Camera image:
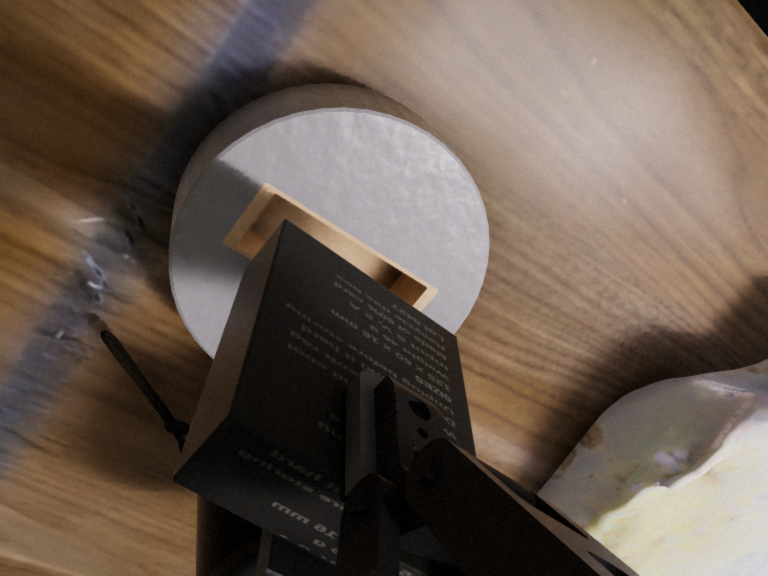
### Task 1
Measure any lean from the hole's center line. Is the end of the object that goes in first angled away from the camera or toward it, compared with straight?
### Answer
away

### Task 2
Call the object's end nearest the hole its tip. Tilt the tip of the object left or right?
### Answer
Left

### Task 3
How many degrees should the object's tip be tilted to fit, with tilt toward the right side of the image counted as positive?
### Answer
-11°

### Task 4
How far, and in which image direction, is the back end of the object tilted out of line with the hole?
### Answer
11° to the left

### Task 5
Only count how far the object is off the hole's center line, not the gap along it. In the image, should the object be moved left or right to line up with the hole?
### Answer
Left

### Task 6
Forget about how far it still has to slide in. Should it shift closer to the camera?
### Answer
No

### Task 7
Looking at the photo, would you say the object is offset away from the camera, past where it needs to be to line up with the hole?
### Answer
No
